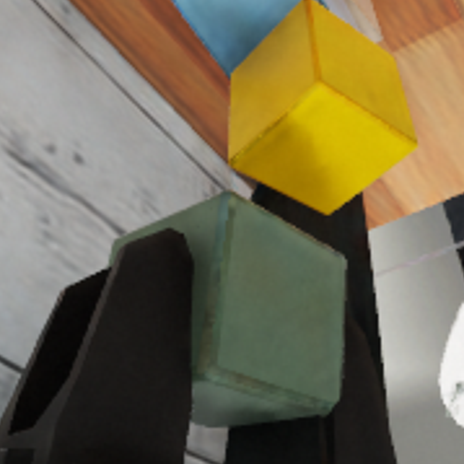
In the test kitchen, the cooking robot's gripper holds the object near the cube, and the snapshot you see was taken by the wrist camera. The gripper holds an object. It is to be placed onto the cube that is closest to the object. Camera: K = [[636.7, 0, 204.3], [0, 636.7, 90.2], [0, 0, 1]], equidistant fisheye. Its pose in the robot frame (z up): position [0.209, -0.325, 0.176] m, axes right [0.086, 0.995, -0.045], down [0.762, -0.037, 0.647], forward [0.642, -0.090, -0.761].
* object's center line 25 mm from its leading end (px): x=211, y=386

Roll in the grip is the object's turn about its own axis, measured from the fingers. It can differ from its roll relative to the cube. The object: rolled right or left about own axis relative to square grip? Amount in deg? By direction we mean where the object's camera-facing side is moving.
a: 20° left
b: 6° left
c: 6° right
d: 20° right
c

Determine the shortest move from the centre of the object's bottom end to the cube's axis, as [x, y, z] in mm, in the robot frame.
[2.0, 18.5, 0.0]

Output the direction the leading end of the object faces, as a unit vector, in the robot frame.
[-0.16, 0.09, -0.98]

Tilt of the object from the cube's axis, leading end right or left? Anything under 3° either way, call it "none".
right

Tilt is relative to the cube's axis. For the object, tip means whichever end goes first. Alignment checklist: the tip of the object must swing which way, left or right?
left

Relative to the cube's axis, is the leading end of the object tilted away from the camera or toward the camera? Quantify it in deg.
toward, 9°
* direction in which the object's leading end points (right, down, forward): [0.12, -0.76, 0.64]
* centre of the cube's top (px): x=324, y=157

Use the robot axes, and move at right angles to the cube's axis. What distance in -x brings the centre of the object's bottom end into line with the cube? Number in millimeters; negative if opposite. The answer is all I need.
-2.0
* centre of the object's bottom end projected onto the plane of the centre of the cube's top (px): x=230, y=154

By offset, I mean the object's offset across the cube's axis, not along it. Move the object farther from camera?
Yes

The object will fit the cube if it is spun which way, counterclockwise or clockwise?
counterclockwise

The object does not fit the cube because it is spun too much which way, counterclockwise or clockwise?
clockwise

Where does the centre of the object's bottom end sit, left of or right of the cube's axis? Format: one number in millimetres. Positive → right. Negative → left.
-18.4

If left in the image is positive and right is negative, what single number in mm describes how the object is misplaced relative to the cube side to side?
+18.4 mm
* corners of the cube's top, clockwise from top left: x=224, y=167, x=318, y=80, x=422, y=146, x=328, y=219
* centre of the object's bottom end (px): x=228, y=246
